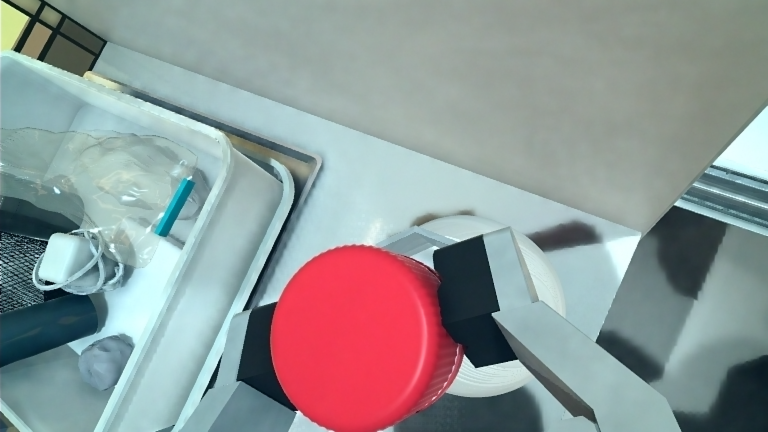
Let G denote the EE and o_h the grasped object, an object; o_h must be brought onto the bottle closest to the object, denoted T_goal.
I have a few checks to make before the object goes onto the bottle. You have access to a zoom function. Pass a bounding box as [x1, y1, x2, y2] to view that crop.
[220, 92, 560, 432]
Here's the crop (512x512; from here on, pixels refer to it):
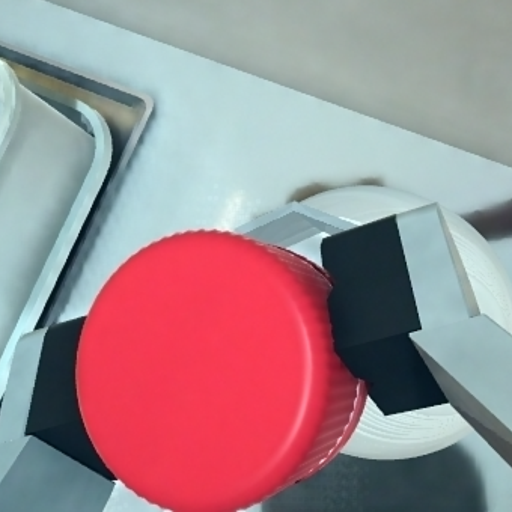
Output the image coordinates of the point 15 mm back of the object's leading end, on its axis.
(212, 365)
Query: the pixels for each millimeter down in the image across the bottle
7.0
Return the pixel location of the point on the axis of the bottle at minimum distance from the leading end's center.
(284, 288)
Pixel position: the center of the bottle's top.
(292, 290)
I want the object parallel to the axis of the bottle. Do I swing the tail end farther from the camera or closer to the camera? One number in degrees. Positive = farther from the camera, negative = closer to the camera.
0
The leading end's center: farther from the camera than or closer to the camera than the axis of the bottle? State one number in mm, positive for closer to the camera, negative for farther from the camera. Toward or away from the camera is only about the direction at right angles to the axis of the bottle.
-2.7
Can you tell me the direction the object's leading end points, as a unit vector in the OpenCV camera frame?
[0.34, 0.21, 0.91]
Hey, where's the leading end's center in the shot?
(255, 361)
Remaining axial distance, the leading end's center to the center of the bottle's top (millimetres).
3.9 mm
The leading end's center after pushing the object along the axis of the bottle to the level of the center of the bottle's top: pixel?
(264, 361)
